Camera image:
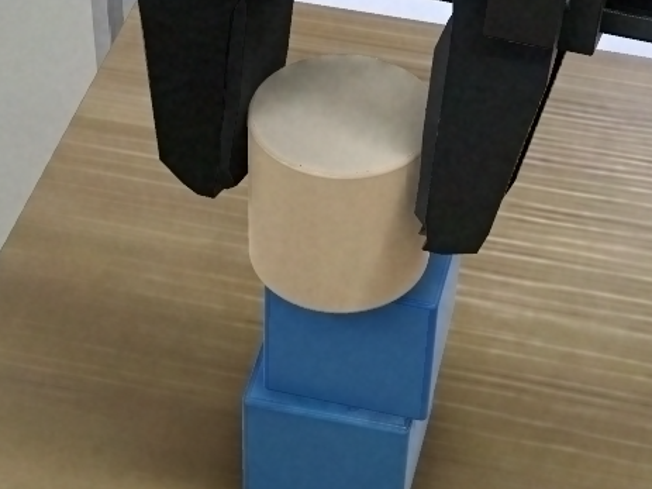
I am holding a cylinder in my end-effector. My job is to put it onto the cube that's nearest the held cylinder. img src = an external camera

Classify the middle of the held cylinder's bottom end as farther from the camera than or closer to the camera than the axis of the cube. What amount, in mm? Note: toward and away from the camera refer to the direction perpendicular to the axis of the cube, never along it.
5 mm closer
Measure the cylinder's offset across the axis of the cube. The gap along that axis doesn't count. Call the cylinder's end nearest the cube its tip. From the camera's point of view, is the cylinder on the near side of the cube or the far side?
The near side.
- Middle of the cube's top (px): [369, 231]
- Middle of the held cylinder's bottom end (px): [339, 248]
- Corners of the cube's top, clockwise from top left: [306, 160], [471, 191], [439, 309], [261, 274]
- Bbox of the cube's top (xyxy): [261, 160, 471, 309]
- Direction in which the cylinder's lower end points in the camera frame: [-0.03, 0.77, 0.64]
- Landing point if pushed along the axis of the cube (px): [339, 253]
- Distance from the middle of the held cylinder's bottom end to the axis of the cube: 7 mm
